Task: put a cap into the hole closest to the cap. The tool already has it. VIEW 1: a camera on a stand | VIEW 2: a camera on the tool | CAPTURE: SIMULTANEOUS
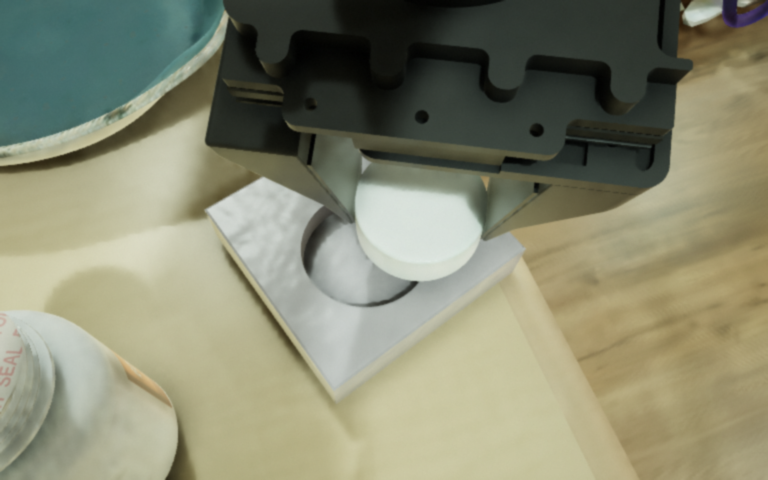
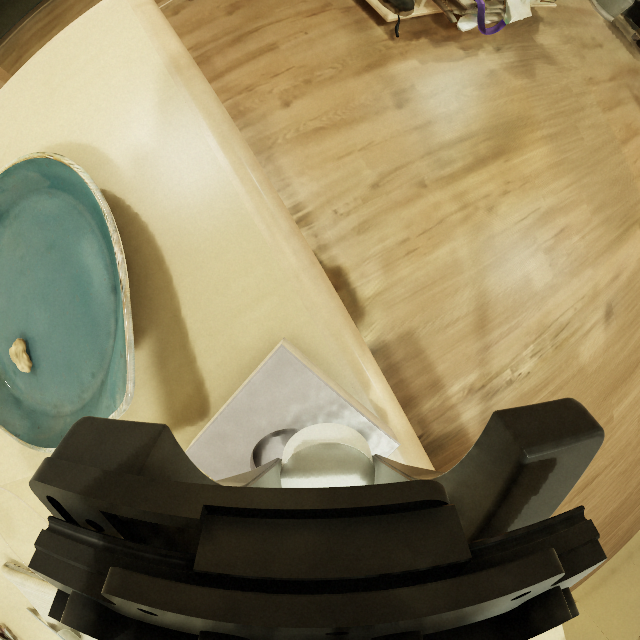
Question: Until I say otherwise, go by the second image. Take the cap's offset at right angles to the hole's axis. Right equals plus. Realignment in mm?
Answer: -17.3 mm
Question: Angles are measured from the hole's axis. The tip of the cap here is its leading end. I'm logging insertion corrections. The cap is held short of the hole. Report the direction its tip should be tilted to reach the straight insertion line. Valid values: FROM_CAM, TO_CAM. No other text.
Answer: FROM_CAM
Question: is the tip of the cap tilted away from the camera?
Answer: no
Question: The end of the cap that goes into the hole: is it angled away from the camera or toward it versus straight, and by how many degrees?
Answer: Toward the camera, 5°
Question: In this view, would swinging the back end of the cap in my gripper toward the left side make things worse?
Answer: Yes
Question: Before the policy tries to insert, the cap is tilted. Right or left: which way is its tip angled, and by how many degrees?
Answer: Right, 2 degrees
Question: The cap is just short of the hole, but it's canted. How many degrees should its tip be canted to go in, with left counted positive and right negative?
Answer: +2°
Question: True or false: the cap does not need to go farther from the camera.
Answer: False
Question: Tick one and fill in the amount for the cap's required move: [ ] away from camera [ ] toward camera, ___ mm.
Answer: Away from camera, 8.9 mm
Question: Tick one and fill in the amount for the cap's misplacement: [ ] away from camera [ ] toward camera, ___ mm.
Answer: Toward camera, 8.9 mm
